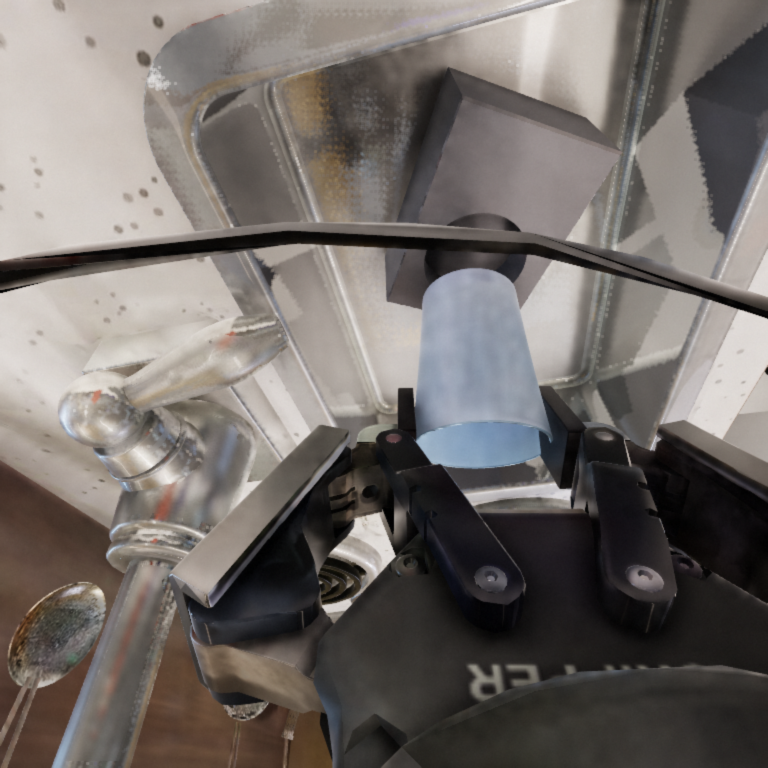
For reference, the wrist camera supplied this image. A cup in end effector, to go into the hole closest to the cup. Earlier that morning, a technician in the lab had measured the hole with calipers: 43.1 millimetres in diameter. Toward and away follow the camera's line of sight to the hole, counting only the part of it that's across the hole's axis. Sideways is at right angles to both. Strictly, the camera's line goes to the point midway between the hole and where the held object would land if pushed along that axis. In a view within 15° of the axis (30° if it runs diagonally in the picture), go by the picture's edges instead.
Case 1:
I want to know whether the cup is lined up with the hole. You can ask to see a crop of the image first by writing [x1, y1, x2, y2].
[290, 80, 710, 500]
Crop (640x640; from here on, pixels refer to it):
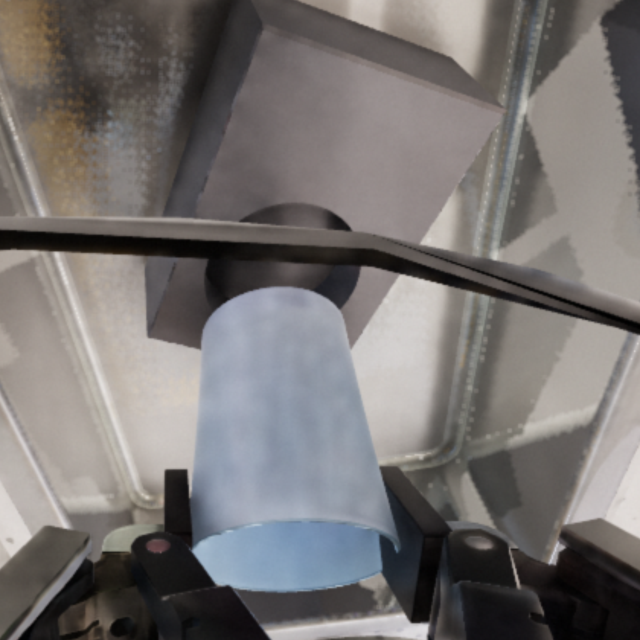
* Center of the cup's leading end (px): x=271, y=333
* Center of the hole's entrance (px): x=281, y=277
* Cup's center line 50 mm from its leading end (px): x=285, y=496
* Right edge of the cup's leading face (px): x=344, y=318
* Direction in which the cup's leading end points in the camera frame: [0.03, -0.88, 0.47]
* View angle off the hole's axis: 33.6 degrees
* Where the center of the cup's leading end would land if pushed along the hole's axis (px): x=266, y=309
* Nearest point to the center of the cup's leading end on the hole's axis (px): x=288, y=299
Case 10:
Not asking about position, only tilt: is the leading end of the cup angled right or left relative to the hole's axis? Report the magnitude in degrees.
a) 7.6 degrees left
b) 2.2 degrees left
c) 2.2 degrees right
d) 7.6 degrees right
d
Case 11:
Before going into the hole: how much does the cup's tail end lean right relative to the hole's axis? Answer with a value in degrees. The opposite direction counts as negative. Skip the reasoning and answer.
-7.6
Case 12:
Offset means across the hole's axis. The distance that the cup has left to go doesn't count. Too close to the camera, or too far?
Too far.
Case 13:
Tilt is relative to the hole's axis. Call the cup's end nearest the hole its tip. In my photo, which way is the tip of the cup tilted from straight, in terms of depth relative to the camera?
Toward the camera
